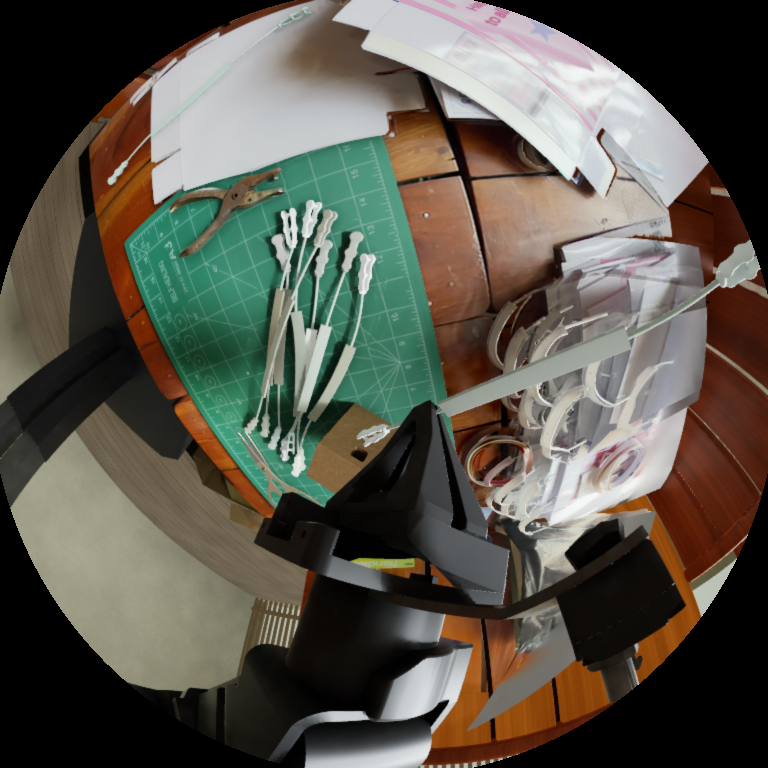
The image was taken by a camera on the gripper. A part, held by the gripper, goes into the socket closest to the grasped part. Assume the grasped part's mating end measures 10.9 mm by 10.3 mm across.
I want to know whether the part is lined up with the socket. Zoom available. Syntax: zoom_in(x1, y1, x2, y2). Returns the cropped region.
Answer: zoom_in(310, 410, 410, 510)
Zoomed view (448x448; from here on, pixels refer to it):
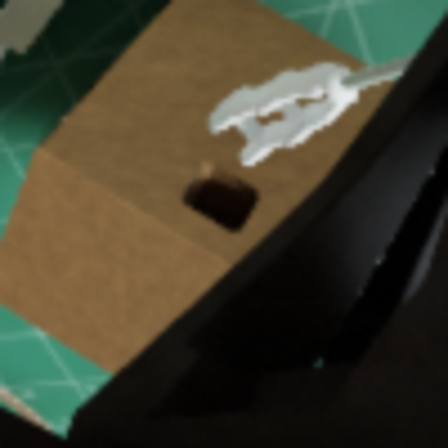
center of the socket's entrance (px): (221,196)
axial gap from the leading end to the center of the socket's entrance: 24 mm

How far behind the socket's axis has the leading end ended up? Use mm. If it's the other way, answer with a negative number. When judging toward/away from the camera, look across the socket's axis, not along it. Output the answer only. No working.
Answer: -9
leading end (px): (235,130)
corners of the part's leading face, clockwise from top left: (229,92), (268,136), (241,168), (201,123)
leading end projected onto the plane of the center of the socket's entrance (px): (188,216)

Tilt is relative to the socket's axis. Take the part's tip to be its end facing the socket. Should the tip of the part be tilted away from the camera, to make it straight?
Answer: No

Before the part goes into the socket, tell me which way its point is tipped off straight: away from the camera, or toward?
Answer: Away

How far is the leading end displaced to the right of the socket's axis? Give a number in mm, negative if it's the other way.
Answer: -4

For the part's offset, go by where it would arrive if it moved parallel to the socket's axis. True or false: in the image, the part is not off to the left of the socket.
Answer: False

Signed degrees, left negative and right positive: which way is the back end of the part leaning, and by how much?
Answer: +20.7°

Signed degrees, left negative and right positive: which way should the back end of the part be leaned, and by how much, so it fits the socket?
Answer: -20.7°
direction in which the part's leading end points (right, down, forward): [-0.56, 0.35, 0.75]

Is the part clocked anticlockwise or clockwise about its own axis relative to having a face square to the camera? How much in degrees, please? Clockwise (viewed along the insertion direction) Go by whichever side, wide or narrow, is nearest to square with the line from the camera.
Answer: anticlockwise, 23.9 degrees
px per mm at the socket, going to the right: 5.4
